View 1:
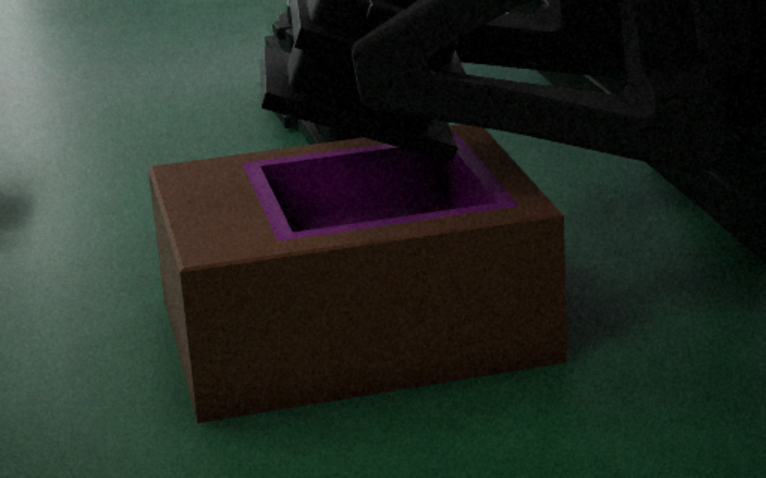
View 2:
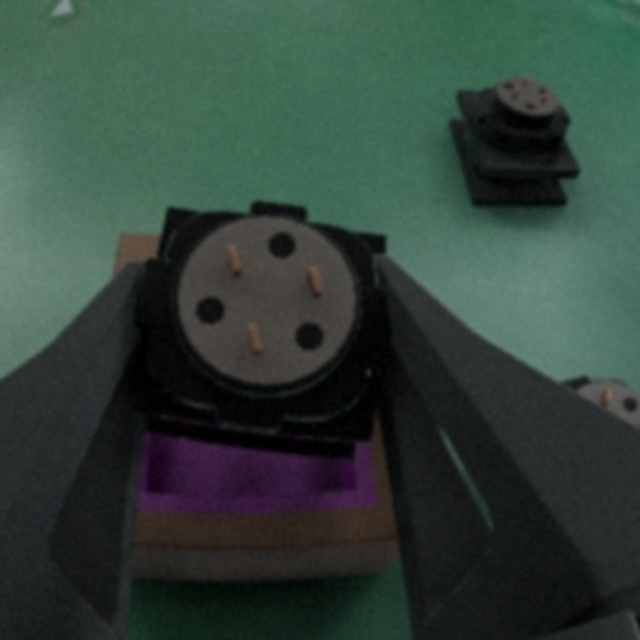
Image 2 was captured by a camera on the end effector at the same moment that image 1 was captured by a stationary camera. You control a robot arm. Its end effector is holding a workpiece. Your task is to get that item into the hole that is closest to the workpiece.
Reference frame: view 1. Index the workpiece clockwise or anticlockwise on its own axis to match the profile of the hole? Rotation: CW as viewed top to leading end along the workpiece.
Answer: anticlockwise
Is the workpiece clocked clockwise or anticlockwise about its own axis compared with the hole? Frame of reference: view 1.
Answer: clockwise
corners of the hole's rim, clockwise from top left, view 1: [260, 165], [446, 140], [497, 202], [292, 232]
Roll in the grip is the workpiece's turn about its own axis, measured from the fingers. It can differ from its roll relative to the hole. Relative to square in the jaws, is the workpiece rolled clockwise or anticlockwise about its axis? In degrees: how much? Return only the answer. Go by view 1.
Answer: clockwise, 9°
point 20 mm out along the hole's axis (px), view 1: [369, 102]
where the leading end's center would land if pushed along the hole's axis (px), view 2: [256, 383]
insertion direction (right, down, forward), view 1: [0.06, 0.92, 0.39]
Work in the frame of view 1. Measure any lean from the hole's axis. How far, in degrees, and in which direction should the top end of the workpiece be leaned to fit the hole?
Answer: 21° to the left
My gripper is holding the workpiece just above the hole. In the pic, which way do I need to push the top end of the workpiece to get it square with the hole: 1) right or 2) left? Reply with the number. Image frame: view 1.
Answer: 2
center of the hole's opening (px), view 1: [374, 183]
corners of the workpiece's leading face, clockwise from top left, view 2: [179, 228], [369, 253], [351, 460], [137, 430]
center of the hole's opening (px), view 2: [244, 397]
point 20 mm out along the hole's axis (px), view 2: [246, 351]
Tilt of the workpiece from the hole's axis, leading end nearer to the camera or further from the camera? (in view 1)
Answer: nearer
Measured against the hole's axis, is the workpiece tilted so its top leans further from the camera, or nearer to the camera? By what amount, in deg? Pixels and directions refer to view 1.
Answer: further, 3°
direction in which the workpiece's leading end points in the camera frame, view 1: [-0.31, 0.90, 0.32]
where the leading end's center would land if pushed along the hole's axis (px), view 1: [357, 181]
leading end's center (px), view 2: [259, 342]
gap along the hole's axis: 17.7 mm
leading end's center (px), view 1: [352, 109]
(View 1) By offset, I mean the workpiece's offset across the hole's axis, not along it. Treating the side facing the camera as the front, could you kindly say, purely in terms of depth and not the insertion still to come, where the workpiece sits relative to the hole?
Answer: Behind it
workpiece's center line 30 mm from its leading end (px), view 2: [265, 306]
